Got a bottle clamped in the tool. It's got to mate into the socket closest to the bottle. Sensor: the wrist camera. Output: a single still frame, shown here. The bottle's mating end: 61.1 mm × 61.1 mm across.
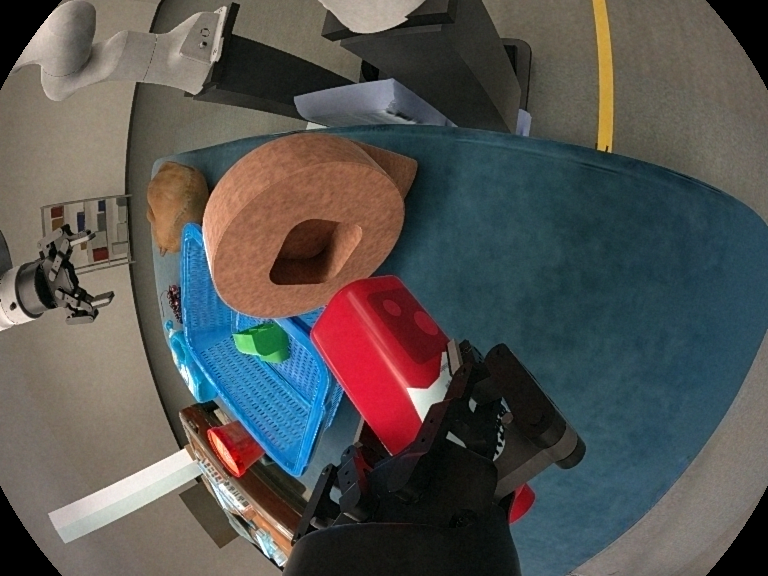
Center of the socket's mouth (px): [316, 255]
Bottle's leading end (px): [352, 305]
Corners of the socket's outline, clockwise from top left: [296, 216], [369, 226], [331, 283], [263, 285]
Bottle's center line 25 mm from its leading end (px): [373, 333]
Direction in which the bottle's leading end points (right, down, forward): [-0.59, -0.73, 0.35]
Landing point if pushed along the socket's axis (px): [327, 262]
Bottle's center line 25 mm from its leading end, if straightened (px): [370, 334]

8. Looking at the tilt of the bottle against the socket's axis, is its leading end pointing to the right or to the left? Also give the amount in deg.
5° left

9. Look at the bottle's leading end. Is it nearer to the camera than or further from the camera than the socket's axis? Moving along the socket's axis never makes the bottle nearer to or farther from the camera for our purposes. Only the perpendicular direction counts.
Further

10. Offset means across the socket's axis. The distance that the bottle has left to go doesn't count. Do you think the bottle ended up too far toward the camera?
No

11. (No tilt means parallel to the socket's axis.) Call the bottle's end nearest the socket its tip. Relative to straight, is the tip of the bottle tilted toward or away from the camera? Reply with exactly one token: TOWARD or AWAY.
TOWARD
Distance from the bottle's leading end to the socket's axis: 15 mm
